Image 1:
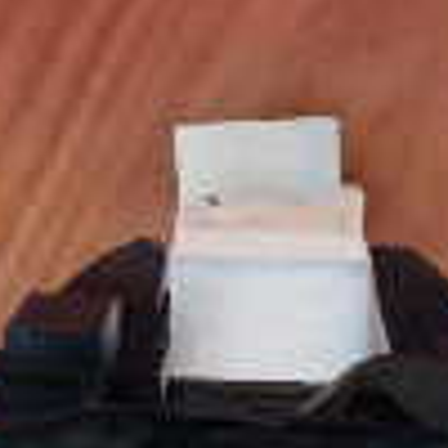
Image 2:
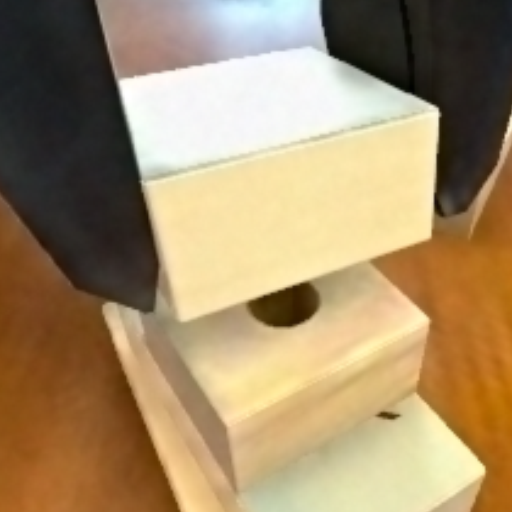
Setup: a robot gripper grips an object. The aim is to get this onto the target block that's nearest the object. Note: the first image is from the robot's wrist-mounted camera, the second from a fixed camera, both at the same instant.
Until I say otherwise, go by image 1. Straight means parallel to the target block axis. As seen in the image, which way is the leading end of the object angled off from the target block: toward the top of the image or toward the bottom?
top

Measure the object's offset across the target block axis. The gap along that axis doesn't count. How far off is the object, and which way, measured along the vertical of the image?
2.7 mm toward the bottom

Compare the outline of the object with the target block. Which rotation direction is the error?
Clockwise
